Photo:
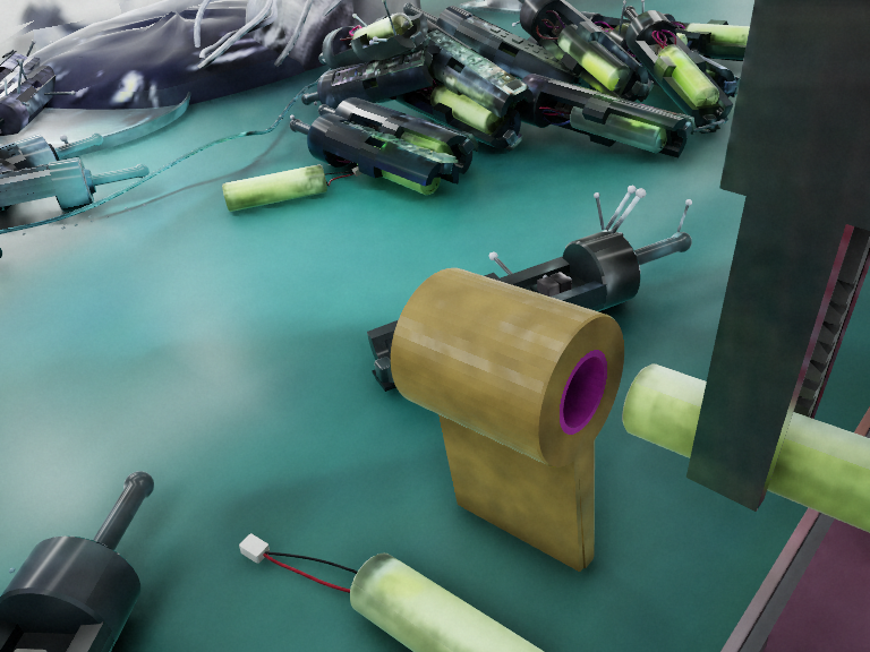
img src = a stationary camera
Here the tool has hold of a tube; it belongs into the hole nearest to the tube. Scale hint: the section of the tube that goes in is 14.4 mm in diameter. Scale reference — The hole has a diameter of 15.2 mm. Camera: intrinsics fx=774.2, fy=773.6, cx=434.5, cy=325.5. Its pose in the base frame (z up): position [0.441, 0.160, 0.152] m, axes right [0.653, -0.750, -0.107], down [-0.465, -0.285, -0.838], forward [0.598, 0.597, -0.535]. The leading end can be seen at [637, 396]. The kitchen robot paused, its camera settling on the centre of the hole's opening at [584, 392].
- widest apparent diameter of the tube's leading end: 73 px
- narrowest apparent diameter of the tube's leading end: 27 px
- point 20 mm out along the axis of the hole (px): [676, 428]
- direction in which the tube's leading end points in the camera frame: [-0.75, -0.29, 0.59]
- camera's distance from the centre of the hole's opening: 16.0 cm
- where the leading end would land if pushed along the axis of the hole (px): [592, 380]
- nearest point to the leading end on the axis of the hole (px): [629, 410]

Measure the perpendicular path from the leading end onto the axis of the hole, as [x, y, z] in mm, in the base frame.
[-3.2, 0.0, -1.1]

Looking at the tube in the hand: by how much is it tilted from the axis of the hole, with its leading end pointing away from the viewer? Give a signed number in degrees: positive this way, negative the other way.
-1

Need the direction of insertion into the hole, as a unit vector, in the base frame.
[0.00, 1.00, 0.00]

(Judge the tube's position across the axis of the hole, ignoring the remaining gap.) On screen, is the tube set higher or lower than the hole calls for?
higher

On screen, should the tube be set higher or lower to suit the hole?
lower

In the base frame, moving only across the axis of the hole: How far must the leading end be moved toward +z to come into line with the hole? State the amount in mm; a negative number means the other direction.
-1.1

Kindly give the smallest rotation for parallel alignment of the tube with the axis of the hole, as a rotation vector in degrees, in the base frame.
[-1, 0, 0]

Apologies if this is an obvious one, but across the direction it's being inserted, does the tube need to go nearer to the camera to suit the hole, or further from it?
nearer

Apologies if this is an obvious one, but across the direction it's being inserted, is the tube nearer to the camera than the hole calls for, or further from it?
further
